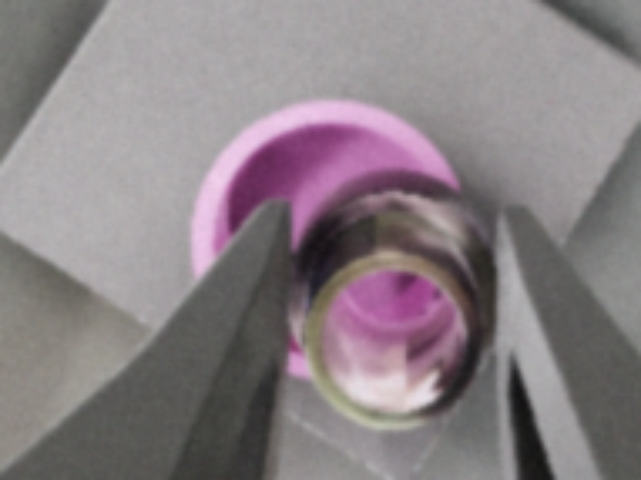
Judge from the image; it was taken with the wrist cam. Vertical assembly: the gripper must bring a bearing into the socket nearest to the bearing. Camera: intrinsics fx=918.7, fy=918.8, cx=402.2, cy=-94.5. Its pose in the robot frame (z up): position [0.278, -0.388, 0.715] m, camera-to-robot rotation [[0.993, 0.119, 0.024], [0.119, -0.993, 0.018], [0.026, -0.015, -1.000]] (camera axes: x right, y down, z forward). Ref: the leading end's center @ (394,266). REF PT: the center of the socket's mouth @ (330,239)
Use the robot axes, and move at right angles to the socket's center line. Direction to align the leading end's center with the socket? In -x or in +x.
-x
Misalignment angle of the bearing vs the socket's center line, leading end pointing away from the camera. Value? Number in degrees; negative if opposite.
-1.4
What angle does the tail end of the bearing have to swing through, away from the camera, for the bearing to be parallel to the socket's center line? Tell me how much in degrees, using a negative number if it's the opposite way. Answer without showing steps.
-1.4
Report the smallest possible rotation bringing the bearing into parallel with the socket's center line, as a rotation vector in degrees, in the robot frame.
[-1, 1, 0]
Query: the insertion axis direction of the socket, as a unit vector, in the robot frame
[0.00, 0.00, -1.00]
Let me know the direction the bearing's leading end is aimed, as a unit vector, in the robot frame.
[0.02, 0.03, -1.00]
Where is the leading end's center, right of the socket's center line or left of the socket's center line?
Right
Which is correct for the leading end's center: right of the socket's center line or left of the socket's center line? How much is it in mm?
8.1 mm right
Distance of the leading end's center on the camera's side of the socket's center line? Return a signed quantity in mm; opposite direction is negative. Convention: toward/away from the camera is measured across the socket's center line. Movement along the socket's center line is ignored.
-1.7
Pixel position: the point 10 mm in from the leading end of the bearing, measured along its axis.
(393,302)
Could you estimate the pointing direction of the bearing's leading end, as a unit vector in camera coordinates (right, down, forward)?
[0.00, -0.01, 1.00]
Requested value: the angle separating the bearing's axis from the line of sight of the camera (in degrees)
21.9
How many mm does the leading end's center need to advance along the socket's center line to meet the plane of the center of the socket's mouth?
3.8 mm
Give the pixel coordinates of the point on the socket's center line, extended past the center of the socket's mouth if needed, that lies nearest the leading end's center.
(329,250)
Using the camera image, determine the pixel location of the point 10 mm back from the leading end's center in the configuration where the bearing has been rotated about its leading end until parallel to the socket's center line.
(395,300)
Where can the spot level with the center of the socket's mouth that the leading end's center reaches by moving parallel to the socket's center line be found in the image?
(393,255)
